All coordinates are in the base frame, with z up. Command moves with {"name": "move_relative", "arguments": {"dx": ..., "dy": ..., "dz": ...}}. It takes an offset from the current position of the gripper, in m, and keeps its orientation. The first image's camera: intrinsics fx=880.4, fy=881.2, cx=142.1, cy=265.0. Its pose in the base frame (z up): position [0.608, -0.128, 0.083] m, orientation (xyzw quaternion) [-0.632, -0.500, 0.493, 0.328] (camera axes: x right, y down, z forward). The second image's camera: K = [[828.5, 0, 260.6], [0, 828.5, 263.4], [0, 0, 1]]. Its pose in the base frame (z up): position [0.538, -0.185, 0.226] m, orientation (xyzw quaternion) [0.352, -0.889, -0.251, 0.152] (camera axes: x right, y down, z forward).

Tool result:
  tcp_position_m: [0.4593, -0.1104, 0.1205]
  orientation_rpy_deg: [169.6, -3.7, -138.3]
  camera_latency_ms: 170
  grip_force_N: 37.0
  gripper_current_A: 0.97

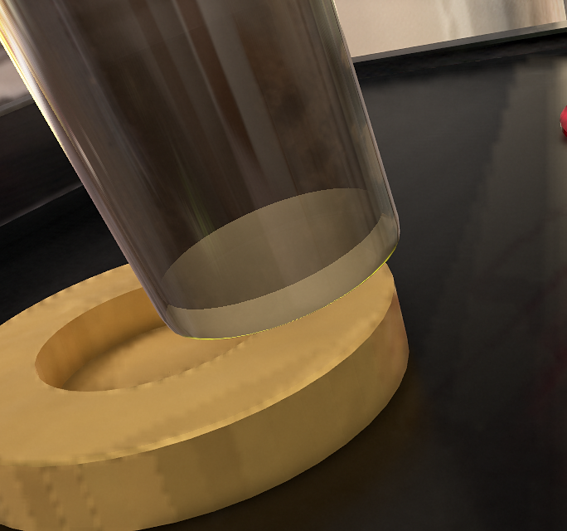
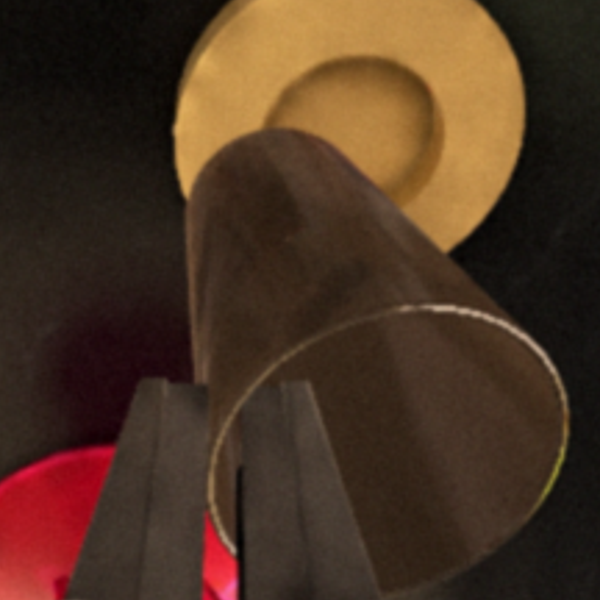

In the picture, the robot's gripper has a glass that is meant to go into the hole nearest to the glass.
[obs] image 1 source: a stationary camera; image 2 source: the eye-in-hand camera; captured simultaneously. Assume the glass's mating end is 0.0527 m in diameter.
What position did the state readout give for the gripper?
[0.4593, -0.1104, 0.1205]
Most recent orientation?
[169.6, -3.7, -138.3]
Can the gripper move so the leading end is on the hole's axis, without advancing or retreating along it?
{"name": "move_relative", "arguments": {"dx": -0.0042, "dy": -0.0282, "dz": 0.0000}}
